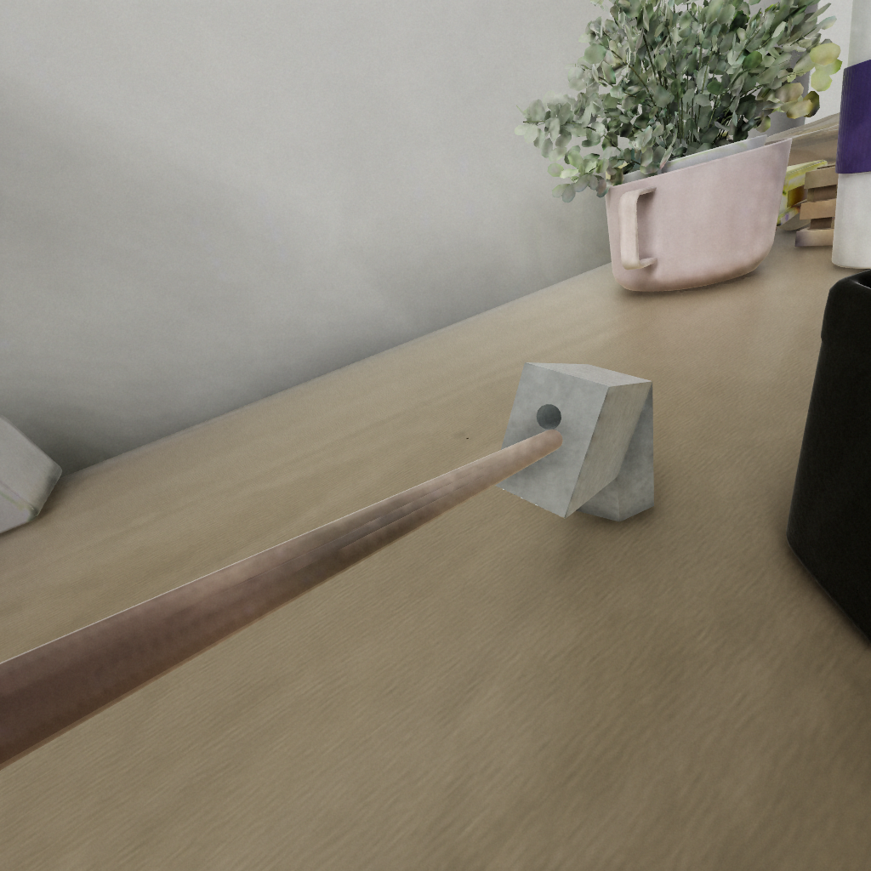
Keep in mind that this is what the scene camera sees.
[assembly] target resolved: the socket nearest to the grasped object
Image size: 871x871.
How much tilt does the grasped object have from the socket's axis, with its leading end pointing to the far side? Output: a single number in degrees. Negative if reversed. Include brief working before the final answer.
Leading end at [554, 438]
50 mm back along its center line: [352, 538]
If it were straight, that would be at [362, 507]
The difference has a component of 18.9 px to the far side
At about 6.8 px/mm, that's 18.9 / 6.8 = 2.8 mm
Its back end leans asin(2.8 / 50) = 3° that way, so its leading end points to the near side
Answer: -3
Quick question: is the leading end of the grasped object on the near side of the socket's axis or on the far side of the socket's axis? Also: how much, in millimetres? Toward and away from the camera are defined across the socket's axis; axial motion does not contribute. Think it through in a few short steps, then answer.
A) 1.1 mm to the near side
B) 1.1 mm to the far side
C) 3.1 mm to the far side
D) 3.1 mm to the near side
Leading end at [554, 438], socket at [548, 416]
Gap along the axis ≈ 8.4 mm
Pushed straight in, it lands at [569, 433]
Its miss has a component of 14.7 px to the near side
Scale that way ≈ 4.68 px/mm
Offset = 14.7 / 4.68 = 3.1 mm
Answer: D
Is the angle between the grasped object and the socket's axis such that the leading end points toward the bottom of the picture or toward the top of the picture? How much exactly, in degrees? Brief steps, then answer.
Leading end at [554, 438]
50 mm back along its center line: [352, 538]
If it were straight, that would be at [362, 507]
The difference has a component of 29.1 px toward the bottom of the picture
At about 10.34 px/mm, that's 29.1 / 10.34 = 2.8 mm
Its back end leans asin(2.8 / 50) = 3° that way, so its leading end points toward the top of the picture
Answer: up, 3°
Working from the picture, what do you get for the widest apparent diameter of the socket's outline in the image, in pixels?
26 px
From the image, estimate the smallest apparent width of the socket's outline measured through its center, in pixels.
25 px
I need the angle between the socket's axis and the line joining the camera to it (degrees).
22°
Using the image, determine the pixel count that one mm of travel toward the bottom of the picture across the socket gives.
4.8
